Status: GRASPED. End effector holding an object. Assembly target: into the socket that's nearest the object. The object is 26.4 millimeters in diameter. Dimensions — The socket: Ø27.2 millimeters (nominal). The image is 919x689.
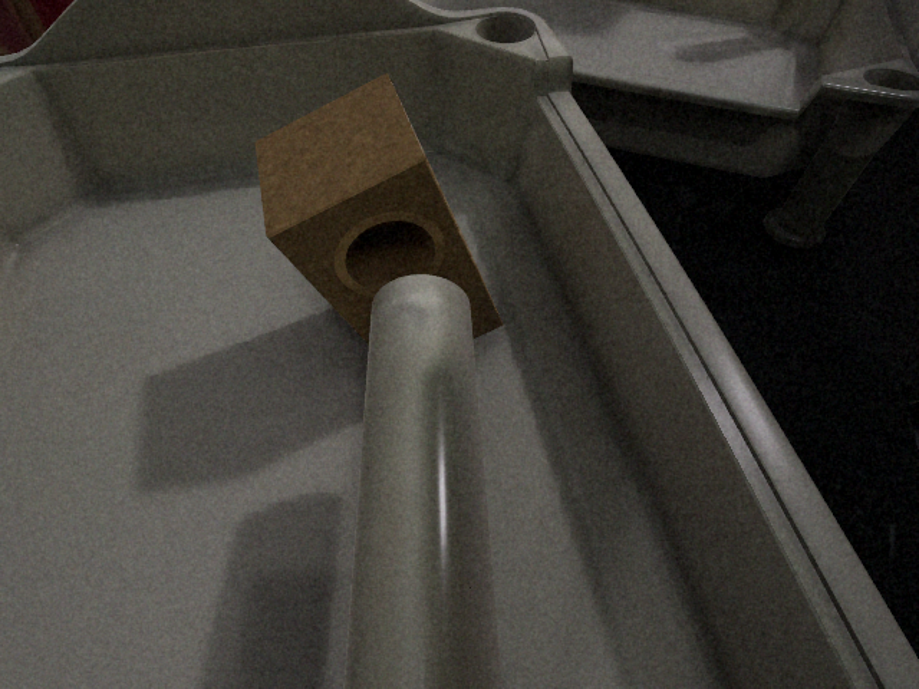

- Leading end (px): [421, 309]
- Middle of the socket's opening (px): [391, 257]
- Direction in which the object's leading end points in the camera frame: [-0.05, -0.78, 0.62]
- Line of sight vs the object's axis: 47.5°
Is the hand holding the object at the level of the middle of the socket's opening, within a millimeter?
No
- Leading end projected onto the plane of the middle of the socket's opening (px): [401, 250]
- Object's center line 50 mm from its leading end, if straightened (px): [478, 478]
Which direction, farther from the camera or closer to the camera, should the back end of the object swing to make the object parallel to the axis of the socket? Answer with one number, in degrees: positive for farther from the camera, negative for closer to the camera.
4.0
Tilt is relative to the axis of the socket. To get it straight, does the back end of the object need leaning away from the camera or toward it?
Away from the camera
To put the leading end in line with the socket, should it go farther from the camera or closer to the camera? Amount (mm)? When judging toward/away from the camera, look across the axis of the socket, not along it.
Farther, 1.5 mm
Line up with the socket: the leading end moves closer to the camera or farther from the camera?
Farther
